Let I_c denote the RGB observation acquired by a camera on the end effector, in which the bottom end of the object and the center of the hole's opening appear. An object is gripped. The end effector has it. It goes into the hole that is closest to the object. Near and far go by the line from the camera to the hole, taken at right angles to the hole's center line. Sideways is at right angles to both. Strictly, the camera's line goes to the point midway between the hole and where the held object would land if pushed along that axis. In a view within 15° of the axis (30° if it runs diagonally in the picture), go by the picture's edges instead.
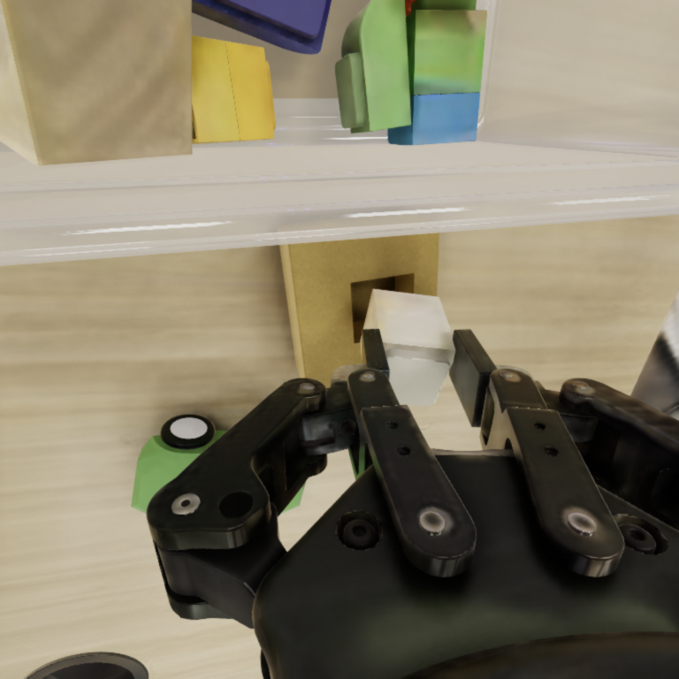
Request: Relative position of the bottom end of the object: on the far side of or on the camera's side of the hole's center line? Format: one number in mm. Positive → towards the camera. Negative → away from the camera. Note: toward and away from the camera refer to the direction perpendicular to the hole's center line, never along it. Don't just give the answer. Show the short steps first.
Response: Leading end at (398, 319), hole at (383, 309)
Gap along the axis ≈ 9.7 mm
Pushed straight in, it lands at (390, 312)
Its miss has a component of 7.5 px away from the camera
Scale that way ≈ 1.7 px/mm
Offset = 7.5 / 1.7 = 4.4 mm
Final answer: -4.4
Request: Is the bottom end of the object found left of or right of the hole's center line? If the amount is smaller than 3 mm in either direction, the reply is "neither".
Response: neither
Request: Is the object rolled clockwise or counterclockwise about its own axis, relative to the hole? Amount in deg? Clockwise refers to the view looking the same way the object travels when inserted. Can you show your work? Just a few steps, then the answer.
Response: Across its leading end, its midline runs from (366, 316) to (429, 323)
Matched to the hole, that would run from (365, 320) to (430, 318)
So it's rolled about 11° clockwise
Final answer: 11° clockwise
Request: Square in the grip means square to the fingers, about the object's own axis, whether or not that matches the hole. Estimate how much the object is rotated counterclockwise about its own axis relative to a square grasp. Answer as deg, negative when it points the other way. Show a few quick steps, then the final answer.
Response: Across its leading end, its midline runs from (366, 316) to (429, 323)
Square in the fingers, that would run from (365, 320) to (430, 319)
So it's rolled about 10° clockwise
Final answer: -10
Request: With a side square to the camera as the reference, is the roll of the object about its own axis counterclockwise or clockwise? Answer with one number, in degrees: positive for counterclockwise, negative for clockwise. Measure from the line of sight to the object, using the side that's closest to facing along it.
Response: -23
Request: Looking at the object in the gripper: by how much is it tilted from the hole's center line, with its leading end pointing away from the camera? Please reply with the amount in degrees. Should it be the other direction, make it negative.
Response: 0
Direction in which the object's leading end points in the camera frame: [-0.01, -0.64, 0.77]
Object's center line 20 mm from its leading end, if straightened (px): (415, 336)
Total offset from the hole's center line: 4.6 mm
